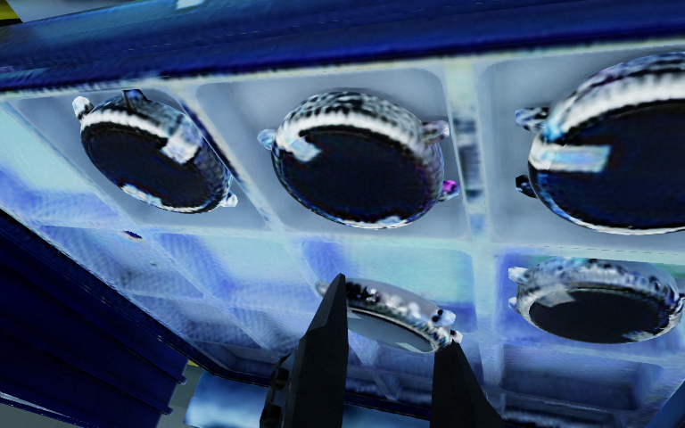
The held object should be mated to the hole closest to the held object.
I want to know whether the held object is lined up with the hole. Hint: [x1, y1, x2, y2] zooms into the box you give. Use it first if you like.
[200, 58, 570, 428]
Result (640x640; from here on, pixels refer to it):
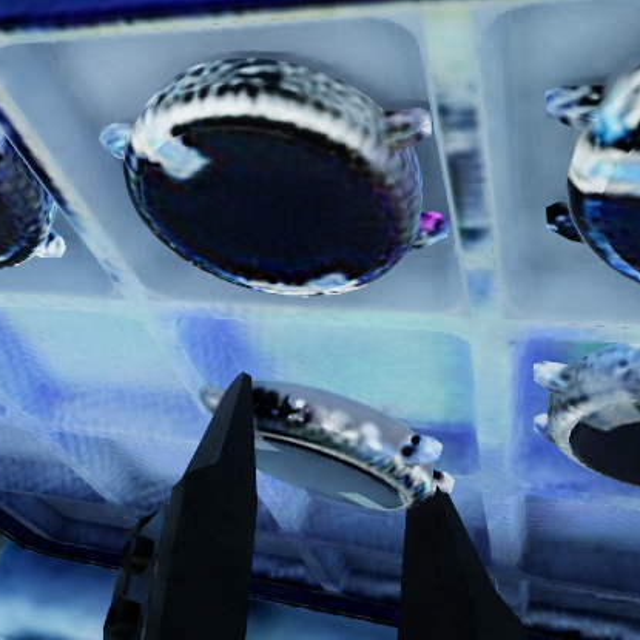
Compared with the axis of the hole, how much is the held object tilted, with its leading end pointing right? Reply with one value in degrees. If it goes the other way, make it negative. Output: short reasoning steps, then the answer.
Leading end at [331, 417]
10 mm back along its center line: [316, 463]
If it were straight, that would be at [322, 462]
The difference has a component of 4.9 px left
At about 5.01 px/mm, that's 4.9 / 5.01 = 1.0 mm
Its rear end leans asin(1.0 / 10) = 6° that way, so its leading end points right
So: 6
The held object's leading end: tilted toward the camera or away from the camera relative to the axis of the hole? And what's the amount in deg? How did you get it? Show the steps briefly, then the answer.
Leading end at [331, 417]
10 mm back along its center line: [316, 463]
If it were straight, that would be at [322, 462]
The difference has a component of 2.5 px away from the camera
At about 1.83 px/mm, that's 2.5 / 1.83 = 1.4 mm
Its rear end leans asin(1.4 / 10) = 8° that way, so its leading end points toward the camera
So: Toward, 8 deg
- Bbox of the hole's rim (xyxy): [160, 313, 483, 480]
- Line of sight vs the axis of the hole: 65 deg
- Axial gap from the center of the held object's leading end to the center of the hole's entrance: 3.7 mm
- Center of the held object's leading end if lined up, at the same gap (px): [331, 419]
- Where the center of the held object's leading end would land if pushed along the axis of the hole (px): [334, 402]
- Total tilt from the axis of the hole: 10 deg
